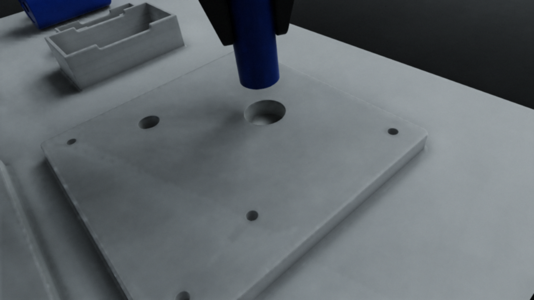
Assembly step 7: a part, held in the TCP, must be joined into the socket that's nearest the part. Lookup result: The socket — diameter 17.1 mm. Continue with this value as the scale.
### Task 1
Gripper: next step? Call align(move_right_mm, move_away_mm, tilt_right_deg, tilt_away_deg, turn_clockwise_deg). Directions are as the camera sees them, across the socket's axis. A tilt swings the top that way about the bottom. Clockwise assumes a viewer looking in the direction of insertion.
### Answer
align(0.3, -4.3, 0, -1, 0)
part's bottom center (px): [259, 79]
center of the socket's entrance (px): [264, 111]
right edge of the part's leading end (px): [279, 76]
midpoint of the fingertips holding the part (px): [257, 36]
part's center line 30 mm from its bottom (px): [248, 3]
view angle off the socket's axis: 54.0 degrees
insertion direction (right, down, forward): [0.10, 0.73, 0.67]
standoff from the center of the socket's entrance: 13.0 mm
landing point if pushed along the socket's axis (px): [263, 105]
